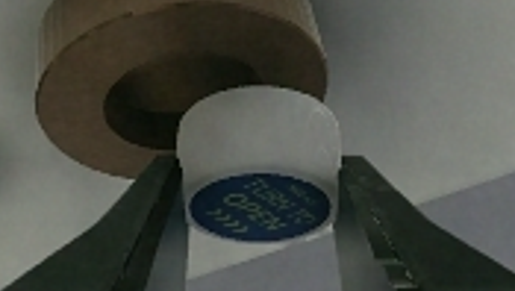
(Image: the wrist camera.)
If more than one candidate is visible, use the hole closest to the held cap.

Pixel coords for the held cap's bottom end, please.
(258, 133)
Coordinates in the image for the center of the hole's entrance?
(185, 105)
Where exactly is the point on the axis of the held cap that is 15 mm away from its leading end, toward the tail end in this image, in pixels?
(259, 205)
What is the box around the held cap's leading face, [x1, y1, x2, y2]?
[178, 85, 338, 174]
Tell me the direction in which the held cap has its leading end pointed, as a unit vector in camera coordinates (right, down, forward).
[0.02, -0.74, 0.67]
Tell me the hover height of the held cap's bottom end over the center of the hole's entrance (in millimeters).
6.7 mm
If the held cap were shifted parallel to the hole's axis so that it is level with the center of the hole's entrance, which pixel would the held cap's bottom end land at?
(252, 104)
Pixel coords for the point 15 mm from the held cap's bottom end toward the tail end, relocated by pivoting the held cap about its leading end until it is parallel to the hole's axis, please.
(272, 204)
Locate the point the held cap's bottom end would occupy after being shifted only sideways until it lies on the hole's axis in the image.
(189, 134)
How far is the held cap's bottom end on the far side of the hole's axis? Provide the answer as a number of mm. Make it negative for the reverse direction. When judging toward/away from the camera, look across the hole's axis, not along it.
+3.6
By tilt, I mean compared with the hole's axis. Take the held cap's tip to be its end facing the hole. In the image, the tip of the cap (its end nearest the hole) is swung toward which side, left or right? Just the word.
right
